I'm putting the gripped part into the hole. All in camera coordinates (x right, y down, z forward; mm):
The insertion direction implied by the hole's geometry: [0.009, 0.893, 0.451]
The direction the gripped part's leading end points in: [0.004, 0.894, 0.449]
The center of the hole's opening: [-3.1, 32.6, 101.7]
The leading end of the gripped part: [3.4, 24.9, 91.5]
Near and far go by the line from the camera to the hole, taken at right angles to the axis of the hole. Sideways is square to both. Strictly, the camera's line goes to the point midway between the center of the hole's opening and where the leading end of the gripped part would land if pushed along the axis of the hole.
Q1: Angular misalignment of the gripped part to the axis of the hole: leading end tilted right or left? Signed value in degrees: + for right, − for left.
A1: 0

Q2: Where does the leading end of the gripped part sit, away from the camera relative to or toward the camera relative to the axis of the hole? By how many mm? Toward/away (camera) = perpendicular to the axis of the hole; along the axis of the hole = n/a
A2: 5.6 mm toward

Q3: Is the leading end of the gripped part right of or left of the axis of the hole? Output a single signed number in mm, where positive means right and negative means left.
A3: 6.7
